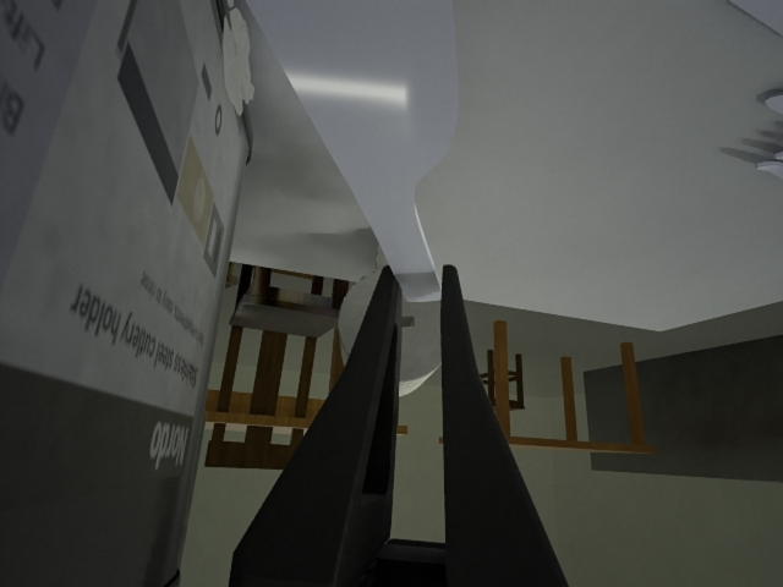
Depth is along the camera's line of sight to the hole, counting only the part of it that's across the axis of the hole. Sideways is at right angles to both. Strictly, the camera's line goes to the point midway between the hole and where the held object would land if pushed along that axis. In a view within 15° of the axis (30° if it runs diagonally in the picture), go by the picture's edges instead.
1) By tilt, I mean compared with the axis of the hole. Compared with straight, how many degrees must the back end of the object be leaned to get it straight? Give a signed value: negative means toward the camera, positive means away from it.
+9.3°
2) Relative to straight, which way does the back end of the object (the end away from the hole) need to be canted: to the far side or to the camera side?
Far side
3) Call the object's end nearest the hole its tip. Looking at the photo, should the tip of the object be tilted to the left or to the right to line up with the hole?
To the left.
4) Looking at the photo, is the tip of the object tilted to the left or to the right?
To the right.
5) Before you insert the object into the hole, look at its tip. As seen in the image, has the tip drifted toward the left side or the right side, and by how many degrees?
The right side, 9.2 degrees
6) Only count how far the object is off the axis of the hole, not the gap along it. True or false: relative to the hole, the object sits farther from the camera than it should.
False
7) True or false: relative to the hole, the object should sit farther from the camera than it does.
True
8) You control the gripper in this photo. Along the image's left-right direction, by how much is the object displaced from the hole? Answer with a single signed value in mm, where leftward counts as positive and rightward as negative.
-6.4 mm
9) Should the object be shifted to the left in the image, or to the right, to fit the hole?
It should be shifted to the left.
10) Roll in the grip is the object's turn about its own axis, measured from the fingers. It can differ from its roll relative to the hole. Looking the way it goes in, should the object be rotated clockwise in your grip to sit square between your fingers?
Yes
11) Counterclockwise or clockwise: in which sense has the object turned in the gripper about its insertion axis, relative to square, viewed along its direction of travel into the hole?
Counterclockwise
